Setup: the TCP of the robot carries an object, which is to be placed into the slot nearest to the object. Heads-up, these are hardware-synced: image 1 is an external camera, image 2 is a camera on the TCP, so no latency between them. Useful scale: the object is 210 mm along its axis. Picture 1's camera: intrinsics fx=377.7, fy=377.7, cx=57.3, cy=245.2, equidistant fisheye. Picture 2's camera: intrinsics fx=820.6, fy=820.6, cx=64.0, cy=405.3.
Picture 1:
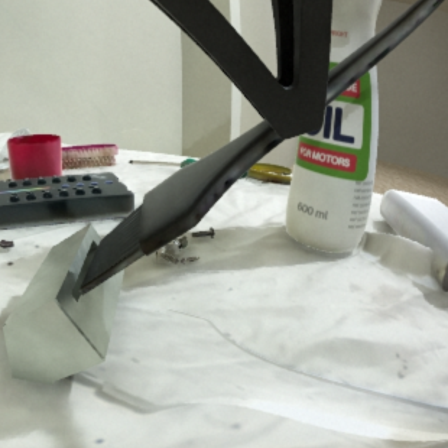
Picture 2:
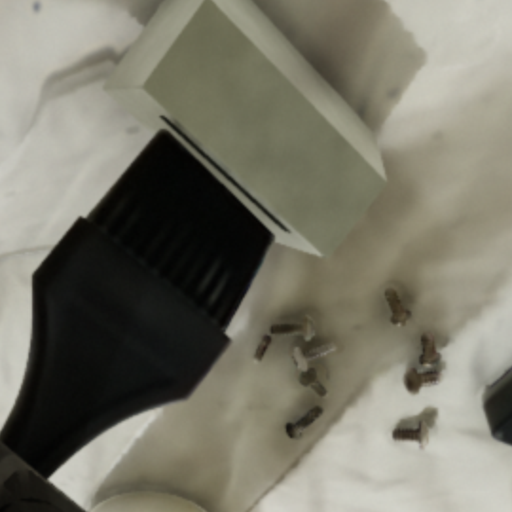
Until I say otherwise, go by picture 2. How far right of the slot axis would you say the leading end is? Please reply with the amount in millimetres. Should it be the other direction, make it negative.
0
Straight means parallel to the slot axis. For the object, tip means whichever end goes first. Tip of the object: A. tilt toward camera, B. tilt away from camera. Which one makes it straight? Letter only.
A
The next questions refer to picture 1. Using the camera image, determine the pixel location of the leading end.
(91, 265)
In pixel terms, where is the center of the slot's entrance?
(86, 267)
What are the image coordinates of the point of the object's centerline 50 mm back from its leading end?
(197, 187)
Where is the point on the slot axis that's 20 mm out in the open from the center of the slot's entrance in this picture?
(130, 242)
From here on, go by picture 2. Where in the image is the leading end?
(222, 183)
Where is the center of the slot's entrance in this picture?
(227, 176)
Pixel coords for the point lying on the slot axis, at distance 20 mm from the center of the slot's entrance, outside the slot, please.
(177, 244)
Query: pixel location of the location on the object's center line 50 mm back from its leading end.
(100, 350)
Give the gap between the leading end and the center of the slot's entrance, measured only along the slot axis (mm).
2 mm
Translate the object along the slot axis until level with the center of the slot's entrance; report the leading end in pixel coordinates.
(227, 177)
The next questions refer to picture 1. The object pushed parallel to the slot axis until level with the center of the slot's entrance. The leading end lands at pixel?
(87, 267)
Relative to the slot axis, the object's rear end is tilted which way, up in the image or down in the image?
Up
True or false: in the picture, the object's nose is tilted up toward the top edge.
False
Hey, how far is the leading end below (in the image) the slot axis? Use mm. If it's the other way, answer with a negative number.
0
